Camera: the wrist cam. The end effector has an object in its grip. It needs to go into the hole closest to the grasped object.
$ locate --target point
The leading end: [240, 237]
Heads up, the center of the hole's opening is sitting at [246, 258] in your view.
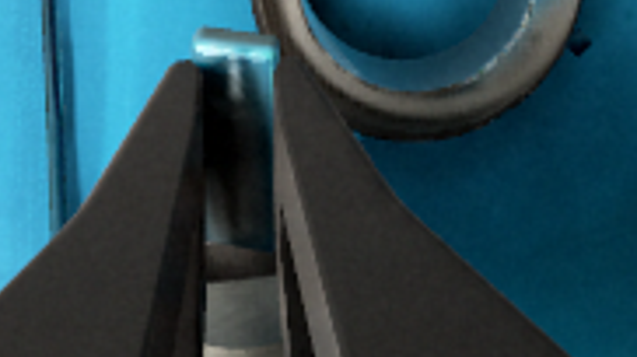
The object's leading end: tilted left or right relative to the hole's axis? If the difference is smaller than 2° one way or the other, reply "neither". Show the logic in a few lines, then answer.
Leading end at [240, 237]
20 mm back along its center line: [237, 105]
If it were straight, that would be at [219, 99]
The difference has a component of 16.3 px right
At about 9.17 px/mm, that's 16.3 / 9.17 = 1.8 mm
Its back end leans asin(1.8 / 20) = 5° that way, so its leading end points left
Final answer: Left

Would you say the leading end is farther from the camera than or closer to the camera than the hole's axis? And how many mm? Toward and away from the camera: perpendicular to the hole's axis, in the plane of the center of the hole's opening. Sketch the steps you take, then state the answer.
Leading end at [240, 237], hole at [246, 258]
Gap along the axis ≈ 5.5 mm
Pushed straight in, it lands at [246, 272]
Its miss has a component of 13.3 px closer to the camera
Scale that way ≈ 6.51 px/mm
Offset = 13.3 / 6.51 = 2.0 mm
Final answer: Closer, 2.0 mm

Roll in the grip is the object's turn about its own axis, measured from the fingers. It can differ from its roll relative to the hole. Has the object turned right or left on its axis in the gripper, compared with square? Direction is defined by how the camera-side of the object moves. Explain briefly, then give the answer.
Across its leading end, its midline runs from [202, 230] to [279, 244]
Square in the fingers, that would run from [201, 238] to [280, 236]
So it's rolled about 15° left
Final answer: Left

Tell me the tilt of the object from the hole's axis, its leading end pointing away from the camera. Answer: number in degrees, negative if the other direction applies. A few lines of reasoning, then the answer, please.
Leading end at [240, 237]
20 mm back along its center line: [237, 105]
If it were straight, that would be at [219, 99]
The difference has a component of 8.0 px closer to the camera
At about 5.83 px/mm, that's 8.0 / 5.83 = 1.4 mm
Its back end leans asin(1.4 / 20) = 4° that way, so its leading end points farther from the camera
Final answer: 4

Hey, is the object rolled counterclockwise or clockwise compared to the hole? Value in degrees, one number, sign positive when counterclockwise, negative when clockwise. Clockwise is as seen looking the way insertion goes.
-17

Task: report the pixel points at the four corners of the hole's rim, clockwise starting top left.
[200, 245], [290, 234], [295, 272], [200, 283]

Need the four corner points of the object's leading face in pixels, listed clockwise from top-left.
[207, 217], [283, 231], [275, 258], [198, 243]

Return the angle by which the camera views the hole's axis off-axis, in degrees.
44°

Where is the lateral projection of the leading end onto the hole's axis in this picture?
[241, 224]
